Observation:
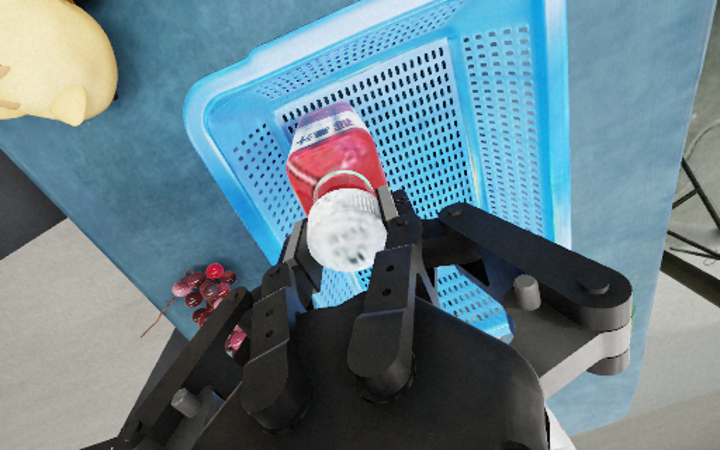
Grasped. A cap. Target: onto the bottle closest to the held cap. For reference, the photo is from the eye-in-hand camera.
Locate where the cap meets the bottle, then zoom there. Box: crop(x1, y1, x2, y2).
crop(250, 140, 400, 290)
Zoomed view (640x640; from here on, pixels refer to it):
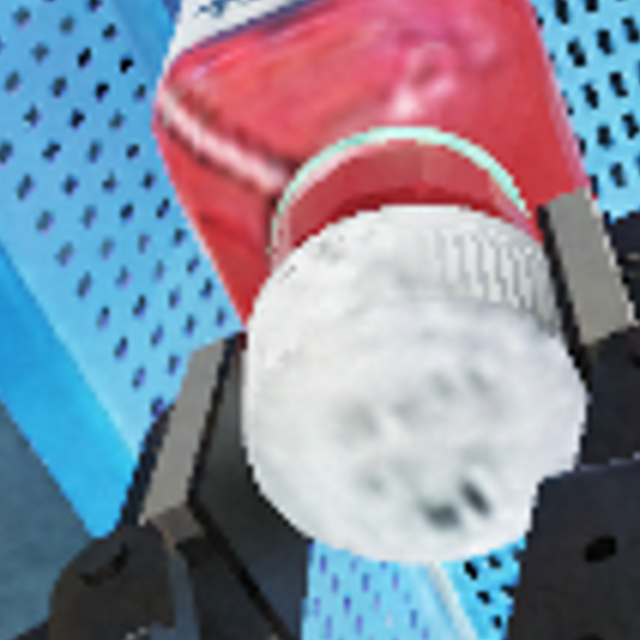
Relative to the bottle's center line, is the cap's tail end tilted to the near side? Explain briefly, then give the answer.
If it were straight, the cap would be seen about 29° from end-on
It's seen about 37° from end-on
Its tail end leans 37 - 29 = 8° to the far side, so its leading end points to the near side
Answer: No
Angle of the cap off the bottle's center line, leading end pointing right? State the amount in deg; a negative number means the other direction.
3
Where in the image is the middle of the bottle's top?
[413, 316]
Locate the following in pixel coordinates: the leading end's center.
[418, 350]
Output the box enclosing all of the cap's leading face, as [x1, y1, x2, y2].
[248, 205, 584, 474]
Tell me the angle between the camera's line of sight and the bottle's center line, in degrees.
27
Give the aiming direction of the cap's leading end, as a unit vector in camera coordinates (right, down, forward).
[-0.09, -0.61, 0.79]
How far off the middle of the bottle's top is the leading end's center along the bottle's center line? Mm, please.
4.9 mm
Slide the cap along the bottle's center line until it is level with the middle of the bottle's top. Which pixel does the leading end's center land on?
[414, 331]
